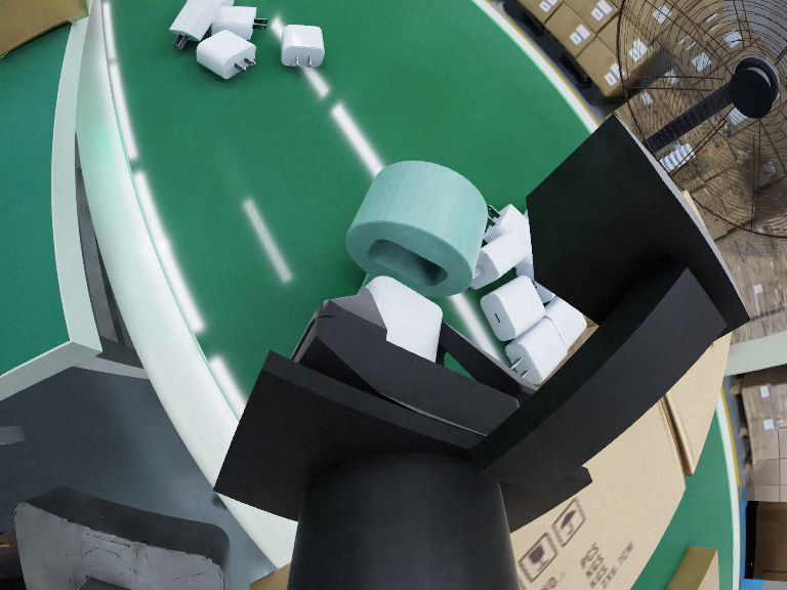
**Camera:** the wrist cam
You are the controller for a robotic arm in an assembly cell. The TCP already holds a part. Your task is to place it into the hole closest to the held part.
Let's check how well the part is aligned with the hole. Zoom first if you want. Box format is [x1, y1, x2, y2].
[350, 220, 520, 390]
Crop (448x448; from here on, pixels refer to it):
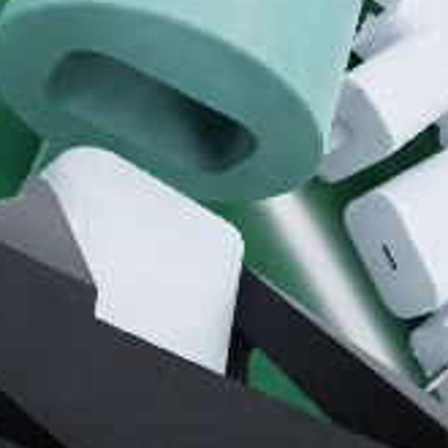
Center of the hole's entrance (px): x=149, y=116
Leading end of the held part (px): x=135, y=218
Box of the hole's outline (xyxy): [44, 50, 259, 174]
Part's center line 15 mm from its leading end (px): x=120, y=280
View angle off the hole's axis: 62 degrees
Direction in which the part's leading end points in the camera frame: [0.20, -0.75, 0.63]
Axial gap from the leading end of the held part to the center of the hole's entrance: 21.5 mm
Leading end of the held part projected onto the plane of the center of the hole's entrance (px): x=168, y=127

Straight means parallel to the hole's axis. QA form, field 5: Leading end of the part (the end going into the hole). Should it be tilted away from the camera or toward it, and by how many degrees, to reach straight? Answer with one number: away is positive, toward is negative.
-16°

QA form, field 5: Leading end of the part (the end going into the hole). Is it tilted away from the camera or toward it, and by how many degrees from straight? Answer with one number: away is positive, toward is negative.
16°

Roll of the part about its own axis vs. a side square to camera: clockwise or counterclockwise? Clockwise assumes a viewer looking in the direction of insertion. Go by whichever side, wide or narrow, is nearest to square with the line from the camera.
Clockwise

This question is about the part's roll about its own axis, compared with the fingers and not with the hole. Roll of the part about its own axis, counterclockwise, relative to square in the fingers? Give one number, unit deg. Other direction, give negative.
-5

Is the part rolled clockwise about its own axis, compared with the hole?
Yes

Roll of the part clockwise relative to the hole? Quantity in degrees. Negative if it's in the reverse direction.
7

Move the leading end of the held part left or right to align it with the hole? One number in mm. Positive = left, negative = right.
4.4

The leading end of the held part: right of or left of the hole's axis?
Right

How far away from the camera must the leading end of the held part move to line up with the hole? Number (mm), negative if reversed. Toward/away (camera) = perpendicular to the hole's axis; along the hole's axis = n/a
-1.8

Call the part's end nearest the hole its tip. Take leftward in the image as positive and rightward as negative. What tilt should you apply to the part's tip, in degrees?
-5°

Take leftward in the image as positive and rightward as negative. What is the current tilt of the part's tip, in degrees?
5°
